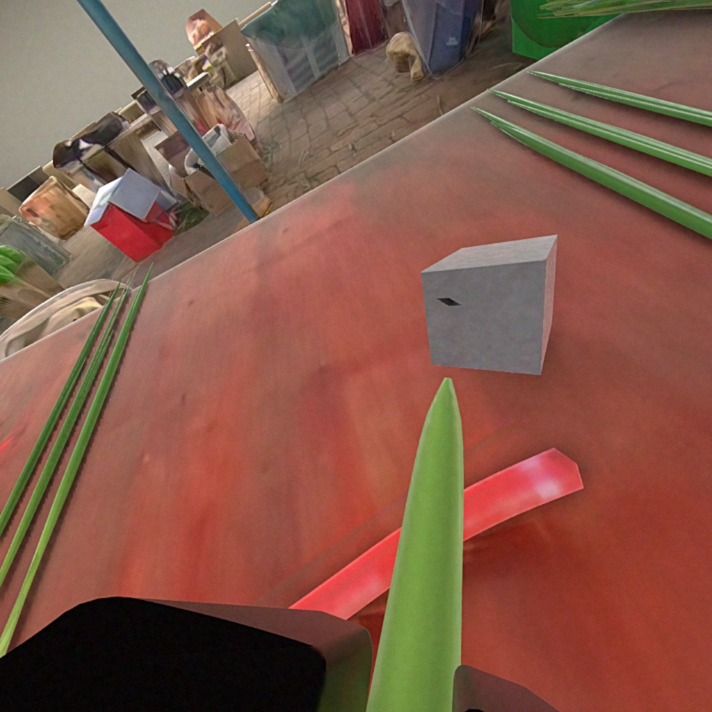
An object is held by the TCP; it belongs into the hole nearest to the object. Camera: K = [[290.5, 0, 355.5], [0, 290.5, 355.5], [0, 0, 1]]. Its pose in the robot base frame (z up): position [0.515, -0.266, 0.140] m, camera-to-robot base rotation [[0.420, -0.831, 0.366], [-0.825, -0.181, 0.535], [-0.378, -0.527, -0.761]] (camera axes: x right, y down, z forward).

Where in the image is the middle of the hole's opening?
[448, 301]
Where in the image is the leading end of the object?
[448, 377]
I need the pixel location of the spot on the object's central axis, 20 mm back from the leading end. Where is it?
[440, 448]
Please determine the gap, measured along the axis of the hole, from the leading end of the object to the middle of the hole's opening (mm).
26
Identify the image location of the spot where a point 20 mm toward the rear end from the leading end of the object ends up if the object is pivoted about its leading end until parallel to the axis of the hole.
[405, 440]
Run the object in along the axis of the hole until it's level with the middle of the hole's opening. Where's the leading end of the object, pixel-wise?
[479, 330]
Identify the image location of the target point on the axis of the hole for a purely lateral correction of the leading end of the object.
[408, 339]
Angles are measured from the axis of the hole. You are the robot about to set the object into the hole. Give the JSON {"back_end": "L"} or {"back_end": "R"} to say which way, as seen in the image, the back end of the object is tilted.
{"back_end": "R"}
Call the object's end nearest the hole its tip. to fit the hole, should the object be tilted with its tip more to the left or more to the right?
right
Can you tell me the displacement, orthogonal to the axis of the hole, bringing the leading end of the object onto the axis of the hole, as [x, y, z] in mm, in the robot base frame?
[3.8, 8.7, 6.2]
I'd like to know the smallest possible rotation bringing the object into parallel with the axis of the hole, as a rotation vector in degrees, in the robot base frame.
[-8, 0, -13]
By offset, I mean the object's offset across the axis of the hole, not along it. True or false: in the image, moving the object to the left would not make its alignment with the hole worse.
True
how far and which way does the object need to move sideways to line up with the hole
10 mm left
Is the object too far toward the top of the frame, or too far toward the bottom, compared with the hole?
Too far toward the bottom
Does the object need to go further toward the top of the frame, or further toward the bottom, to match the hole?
Further toward the top
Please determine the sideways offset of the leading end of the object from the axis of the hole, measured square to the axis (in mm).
11
